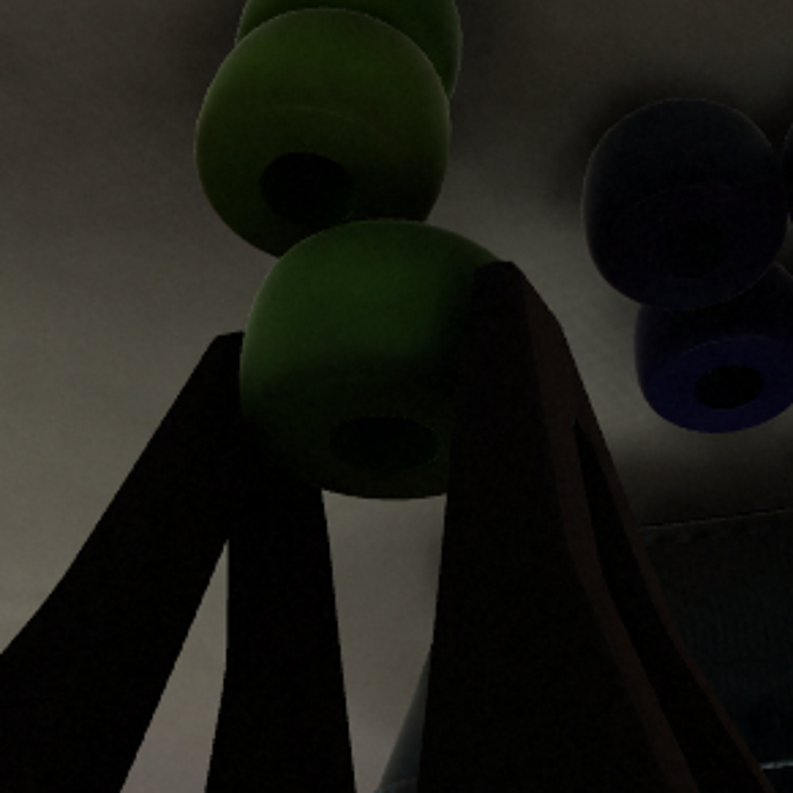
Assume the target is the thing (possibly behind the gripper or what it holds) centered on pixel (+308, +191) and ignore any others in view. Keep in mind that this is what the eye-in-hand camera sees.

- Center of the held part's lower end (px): (393, 292)
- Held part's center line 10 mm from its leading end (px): (388, 372)
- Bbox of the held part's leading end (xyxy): [269, 209, 518, 362]
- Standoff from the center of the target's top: 8.6 mm
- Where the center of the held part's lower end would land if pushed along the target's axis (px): (403, 237)
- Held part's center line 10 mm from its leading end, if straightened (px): (379, 365)
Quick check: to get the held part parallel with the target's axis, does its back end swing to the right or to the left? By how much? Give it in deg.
6° left
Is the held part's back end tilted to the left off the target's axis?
No
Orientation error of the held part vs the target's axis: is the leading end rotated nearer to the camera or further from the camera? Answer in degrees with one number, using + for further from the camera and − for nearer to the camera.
-5
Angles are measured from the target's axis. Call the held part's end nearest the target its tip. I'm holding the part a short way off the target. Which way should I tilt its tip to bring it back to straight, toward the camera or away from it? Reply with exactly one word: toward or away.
away
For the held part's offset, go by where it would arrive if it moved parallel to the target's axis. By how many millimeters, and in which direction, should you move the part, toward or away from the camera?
3.4 mm toward the camera
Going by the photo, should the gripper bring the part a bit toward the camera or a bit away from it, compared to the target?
A bit toward the camera, 3.4 mm.
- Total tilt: 8°
